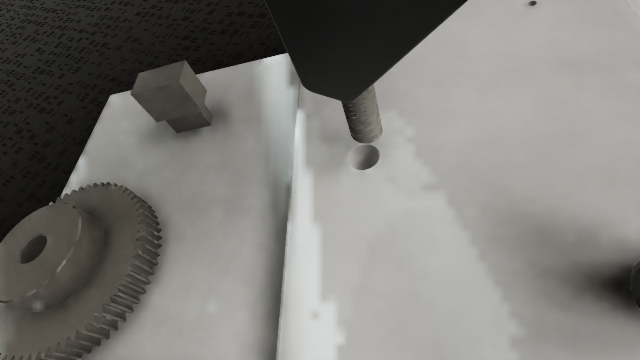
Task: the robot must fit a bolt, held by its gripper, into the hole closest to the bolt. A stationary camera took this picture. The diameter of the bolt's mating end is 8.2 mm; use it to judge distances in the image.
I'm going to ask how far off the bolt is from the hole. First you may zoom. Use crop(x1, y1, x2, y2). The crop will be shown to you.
crop(320, 70, 430, 180)
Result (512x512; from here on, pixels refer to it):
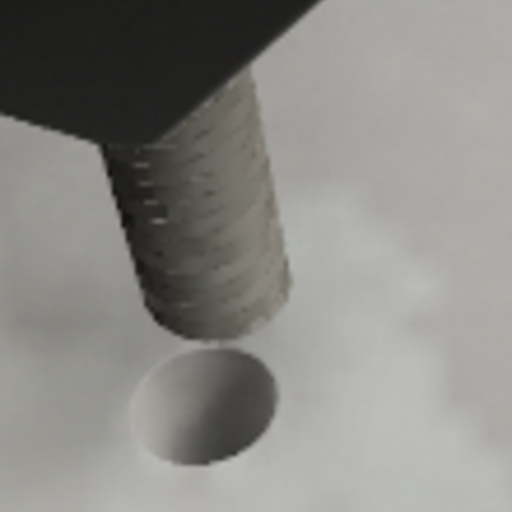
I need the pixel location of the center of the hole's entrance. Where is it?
(203, 403)
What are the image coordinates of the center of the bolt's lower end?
(217, 290)
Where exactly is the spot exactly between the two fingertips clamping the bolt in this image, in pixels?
(111, 6)
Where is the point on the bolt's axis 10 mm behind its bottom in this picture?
(186, 161)
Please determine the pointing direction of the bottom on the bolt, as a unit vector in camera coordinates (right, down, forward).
[0.26, 0.56, 0.79]
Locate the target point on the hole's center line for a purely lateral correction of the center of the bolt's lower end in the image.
(165, 283)
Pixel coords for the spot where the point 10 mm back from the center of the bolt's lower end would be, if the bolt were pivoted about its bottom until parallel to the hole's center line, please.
(181, 164)
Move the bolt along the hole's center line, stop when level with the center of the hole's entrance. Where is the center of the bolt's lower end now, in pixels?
(251, 411)
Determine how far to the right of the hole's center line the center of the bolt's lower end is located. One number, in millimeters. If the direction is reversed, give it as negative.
2.7
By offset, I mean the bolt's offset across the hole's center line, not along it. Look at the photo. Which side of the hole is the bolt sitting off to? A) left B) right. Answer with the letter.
B
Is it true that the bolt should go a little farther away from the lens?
Yes
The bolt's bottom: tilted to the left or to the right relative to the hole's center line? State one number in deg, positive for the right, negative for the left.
-1.5
